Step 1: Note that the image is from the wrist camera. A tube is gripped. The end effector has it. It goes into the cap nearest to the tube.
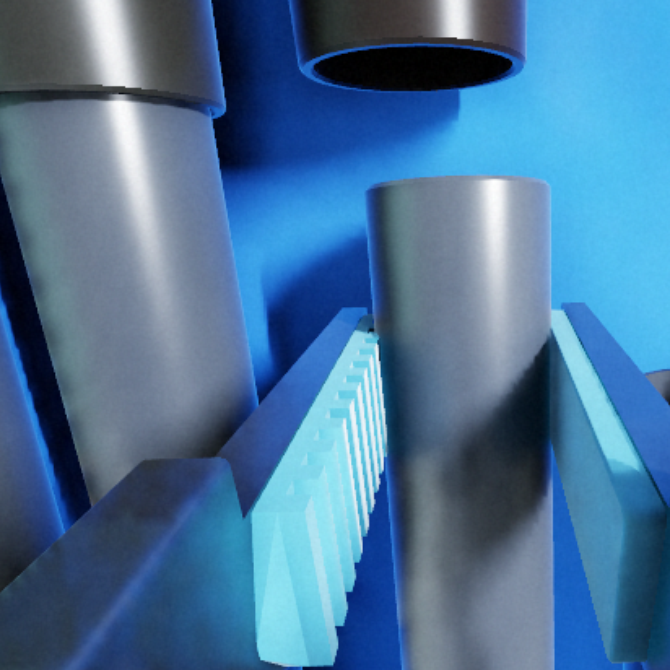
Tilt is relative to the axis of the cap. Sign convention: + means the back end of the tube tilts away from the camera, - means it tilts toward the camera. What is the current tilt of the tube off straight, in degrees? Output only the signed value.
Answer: -3.9
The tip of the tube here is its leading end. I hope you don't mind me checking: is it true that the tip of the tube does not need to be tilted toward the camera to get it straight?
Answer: No
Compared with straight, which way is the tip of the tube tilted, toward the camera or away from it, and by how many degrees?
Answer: Away from the camera, 3.9°
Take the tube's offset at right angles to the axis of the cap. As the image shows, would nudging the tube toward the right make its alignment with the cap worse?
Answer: Yes
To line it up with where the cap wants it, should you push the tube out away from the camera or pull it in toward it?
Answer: Push out
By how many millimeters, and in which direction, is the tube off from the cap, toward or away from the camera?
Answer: 2.1 mm toward the camera
